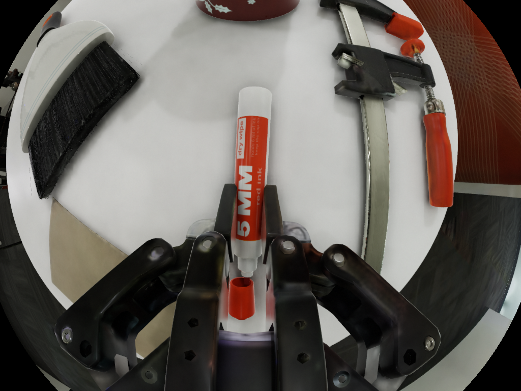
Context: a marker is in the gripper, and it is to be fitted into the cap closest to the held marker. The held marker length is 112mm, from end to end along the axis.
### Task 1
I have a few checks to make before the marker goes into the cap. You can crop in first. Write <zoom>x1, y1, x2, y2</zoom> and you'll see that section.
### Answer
<zoom>190, 220, 290, 320</zoom>
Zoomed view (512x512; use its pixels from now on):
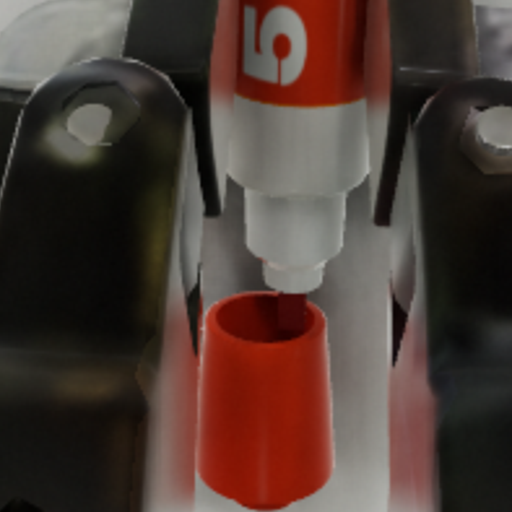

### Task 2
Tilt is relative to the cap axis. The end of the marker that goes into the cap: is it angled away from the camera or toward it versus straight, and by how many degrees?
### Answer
Away from the camera, 2.0°

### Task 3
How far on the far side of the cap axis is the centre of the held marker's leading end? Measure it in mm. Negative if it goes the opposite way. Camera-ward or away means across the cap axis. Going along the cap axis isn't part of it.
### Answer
-2.1

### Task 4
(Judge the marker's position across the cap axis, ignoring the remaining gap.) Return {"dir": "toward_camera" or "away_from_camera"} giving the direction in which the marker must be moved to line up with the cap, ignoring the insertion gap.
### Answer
{"dir": "away_from_camera"}

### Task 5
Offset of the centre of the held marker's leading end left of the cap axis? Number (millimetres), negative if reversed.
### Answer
-3.2

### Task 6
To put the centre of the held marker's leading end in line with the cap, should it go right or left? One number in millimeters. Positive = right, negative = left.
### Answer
-3.2
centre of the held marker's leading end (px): (291, 322)
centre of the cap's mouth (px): (265, 317)
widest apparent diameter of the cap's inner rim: 98 px
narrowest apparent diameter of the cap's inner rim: 48 px
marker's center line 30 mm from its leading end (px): (298, 91)
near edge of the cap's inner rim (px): (264, 343)
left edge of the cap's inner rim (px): (215, 315)
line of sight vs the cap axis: 59.9°
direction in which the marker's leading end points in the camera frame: [-0.05, 0.99, 0.11]

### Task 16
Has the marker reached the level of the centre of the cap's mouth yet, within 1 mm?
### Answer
yes
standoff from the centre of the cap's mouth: 0.6 mm
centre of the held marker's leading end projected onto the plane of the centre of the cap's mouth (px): (291, 327)
